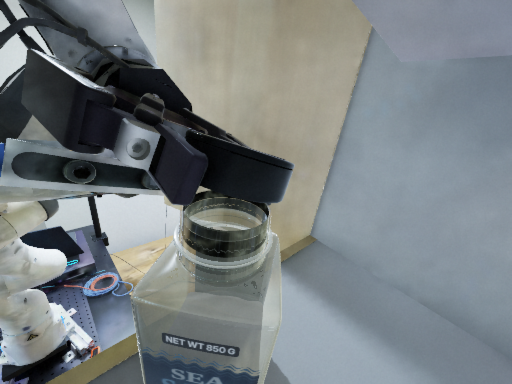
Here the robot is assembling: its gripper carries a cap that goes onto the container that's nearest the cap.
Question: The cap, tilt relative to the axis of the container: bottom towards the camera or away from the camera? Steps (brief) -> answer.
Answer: Bottom at (232, 183)
10 mm back along its center line: (238, 164)
If it were straight, that would be at (234, 164)
The difference has a component of 0.9 px away from the camera
At about 0.52 px/mm, that's 0.9 / 0.52 = 1.7 mm
Its tail end leans asin(1.7 / 10) = 10° that way, so its bottom points towards the camera
Final answer: towards

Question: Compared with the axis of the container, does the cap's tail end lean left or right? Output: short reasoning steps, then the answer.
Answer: Bottom at (232, 183)
10 mm back along its center line: (238, 164)
If it were straight, that would be at (234, 164)
The difference has a component of 3.6 px right
At about 1.98 px/mm, that's 3.6 / 1.98 = 1.8 mm
Its tail end leans asin(1.8 / 10) = 10° that way, so its bottom points left
Final answer: right
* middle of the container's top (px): (227, 206)
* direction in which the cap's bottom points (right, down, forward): [-0.30, 0.93, 0.20]
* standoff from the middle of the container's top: 13.6 mm
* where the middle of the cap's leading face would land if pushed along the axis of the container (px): (230, 206)
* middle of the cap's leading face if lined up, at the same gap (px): (229, 183)
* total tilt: 14°
